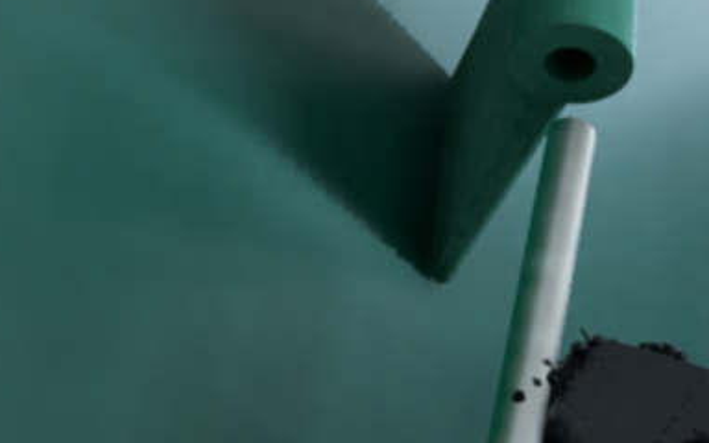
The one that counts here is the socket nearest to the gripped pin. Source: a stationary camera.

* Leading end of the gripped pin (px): (572, 130)
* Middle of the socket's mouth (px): (570, 64)
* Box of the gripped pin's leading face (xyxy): [549, 113, 596, 146]
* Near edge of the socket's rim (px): (571, 47)
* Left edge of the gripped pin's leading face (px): (548, 127)
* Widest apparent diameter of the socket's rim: 54 px
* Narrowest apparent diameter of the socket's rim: 34 px
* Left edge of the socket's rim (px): (543, 63)
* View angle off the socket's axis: 50°
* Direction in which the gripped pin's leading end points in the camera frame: [0.18, -0.72, 0.67]
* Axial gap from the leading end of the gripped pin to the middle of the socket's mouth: 7.5 mm
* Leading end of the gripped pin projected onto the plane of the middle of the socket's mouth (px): (575, 84)
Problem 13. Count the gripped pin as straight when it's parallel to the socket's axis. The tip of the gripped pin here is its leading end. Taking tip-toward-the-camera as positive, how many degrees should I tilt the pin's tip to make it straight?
4 degrees
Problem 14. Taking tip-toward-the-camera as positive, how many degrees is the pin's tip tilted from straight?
-4 degrees
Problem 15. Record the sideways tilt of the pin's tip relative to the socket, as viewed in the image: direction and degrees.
Right, 5°
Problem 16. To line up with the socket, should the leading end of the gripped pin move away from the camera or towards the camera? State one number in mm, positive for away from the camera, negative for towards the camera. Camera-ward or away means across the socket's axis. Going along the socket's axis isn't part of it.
-4.0
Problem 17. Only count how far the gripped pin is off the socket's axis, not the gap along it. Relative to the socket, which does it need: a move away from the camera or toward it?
toward
